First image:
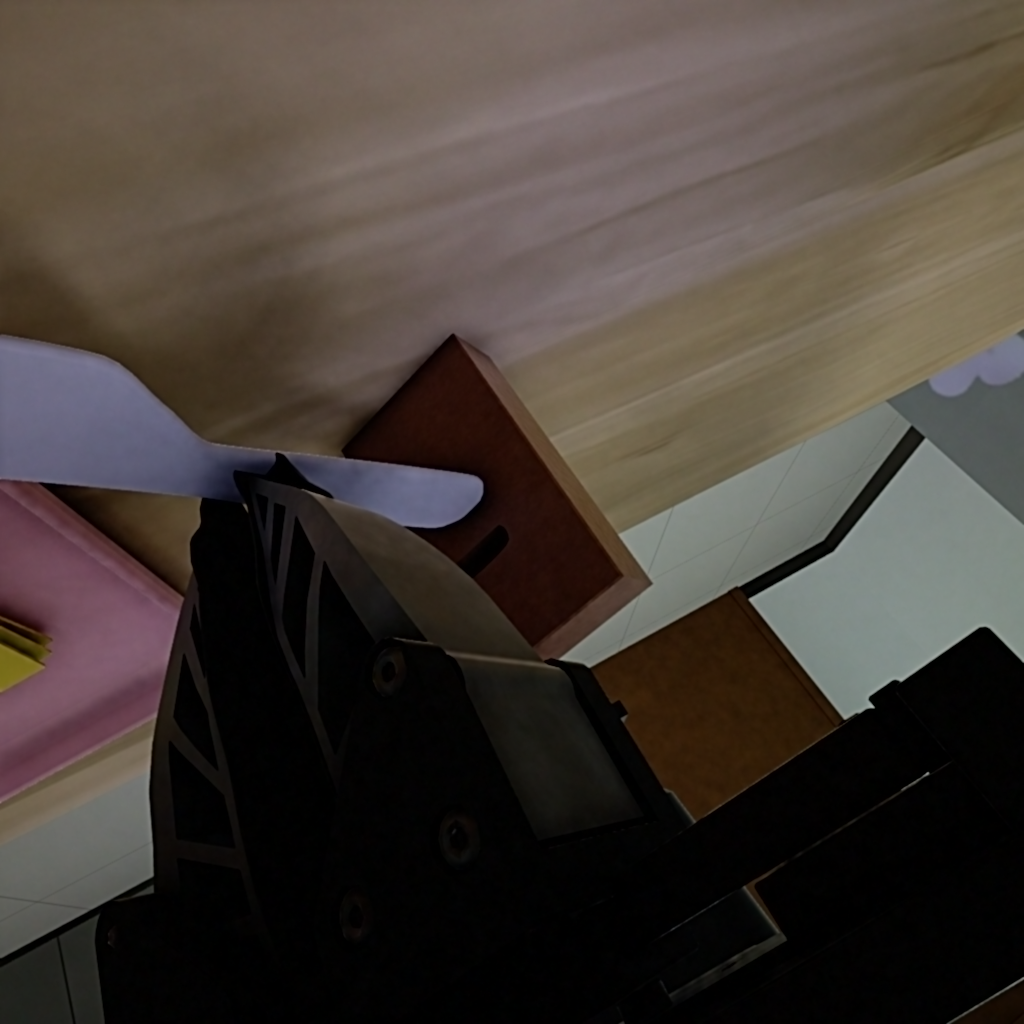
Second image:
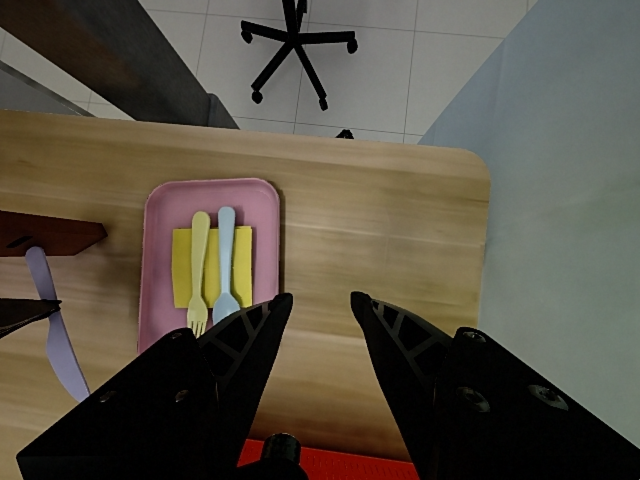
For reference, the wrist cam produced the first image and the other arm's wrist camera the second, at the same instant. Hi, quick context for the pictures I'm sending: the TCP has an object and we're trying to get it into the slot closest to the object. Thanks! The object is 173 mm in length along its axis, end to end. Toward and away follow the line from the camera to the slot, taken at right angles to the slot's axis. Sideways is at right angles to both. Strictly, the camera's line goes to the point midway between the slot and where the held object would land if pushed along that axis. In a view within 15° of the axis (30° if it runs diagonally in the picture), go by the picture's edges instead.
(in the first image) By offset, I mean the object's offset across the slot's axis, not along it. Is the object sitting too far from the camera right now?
Yes

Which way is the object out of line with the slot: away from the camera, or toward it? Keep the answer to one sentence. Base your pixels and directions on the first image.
It is out of line away from the camera.
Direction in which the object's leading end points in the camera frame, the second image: [-0.52, -0.83, 0.17]
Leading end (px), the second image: (32, 247)
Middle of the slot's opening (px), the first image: (476, 559)

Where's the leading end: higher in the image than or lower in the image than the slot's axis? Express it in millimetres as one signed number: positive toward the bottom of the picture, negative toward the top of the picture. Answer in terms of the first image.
-13.5

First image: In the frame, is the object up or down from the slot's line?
It's up from the line in the frame.
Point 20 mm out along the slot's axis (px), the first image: (431, 550)
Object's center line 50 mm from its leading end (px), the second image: (44, 288)
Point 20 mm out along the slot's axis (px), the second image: (26, 258)
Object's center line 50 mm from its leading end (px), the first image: (345, 486)
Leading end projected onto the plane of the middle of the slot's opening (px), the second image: (31, 245)

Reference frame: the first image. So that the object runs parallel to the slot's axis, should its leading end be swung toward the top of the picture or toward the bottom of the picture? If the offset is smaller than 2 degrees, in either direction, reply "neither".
Down

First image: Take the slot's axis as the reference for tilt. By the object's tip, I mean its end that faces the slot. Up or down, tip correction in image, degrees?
Down 5°
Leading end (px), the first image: (470, 506)

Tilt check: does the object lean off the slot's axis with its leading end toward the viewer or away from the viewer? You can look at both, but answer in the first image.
Away

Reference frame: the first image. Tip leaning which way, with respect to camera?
Away from the camera.
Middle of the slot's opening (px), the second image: (18, 241)
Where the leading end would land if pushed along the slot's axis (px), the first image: (474, 508)

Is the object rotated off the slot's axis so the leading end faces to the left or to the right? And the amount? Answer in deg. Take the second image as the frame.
Right, 5 degrees

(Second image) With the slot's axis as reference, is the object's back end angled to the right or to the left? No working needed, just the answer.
Left
